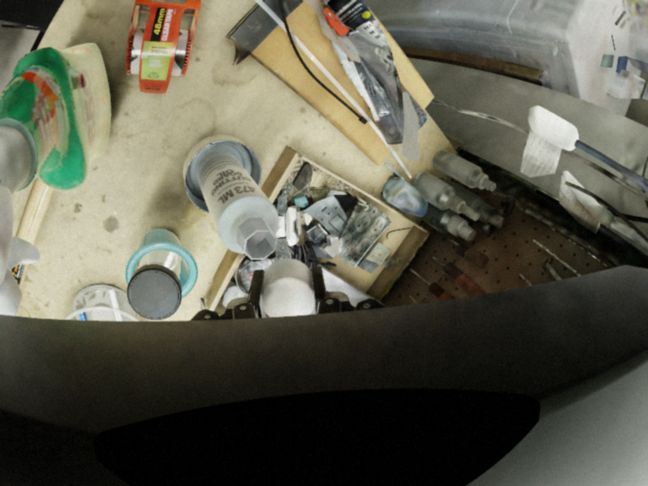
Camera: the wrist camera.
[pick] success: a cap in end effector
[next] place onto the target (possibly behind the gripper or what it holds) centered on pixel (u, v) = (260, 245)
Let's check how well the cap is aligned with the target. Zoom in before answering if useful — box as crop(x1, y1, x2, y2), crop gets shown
crop(210, 190, 330, 310)
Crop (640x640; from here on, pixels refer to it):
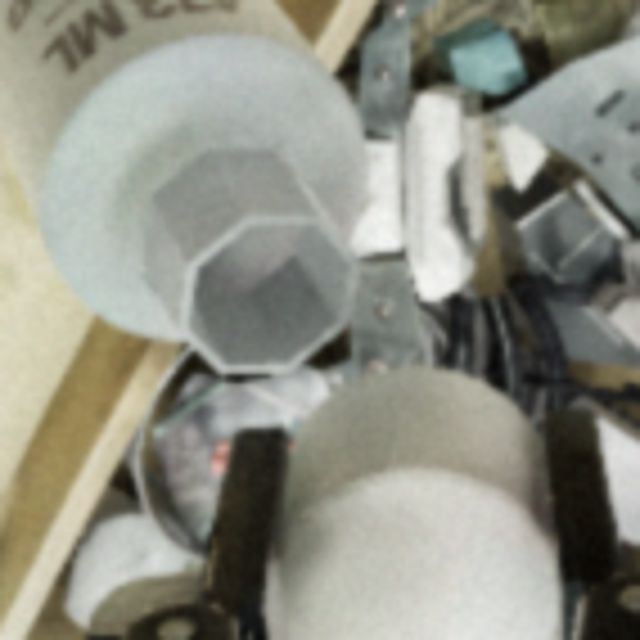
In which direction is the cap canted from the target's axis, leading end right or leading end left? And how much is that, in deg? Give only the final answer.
right, 16°
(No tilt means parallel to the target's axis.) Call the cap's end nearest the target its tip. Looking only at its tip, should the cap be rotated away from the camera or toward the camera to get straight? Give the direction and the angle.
Toward the camera, 19°
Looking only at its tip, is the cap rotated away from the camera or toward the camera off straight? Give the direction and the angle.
Away from the camera, 19°
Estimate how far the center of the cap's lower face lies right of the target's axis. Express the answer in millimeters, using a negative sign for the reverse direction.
4
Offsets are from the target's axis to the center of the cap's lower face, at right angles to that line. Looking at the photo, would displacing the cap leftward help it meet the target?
Yes
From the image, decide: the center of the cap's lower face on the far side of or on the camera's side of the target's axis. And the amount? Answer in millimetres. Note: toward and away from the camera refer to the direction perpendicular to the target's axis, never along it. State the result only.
far side, 7 mm
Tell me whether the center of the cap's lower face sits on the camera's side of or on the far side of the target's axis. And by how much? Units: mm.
far side, 7 mm
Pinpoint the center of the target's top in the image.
(269, 296)
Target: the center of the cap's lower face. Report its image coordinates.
(417, 484)
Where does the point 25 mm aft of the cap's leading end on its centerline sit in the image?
(417, 597)
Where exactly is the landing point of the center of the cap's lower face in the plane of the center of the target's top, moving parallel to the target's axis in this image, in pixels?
(312, 317)
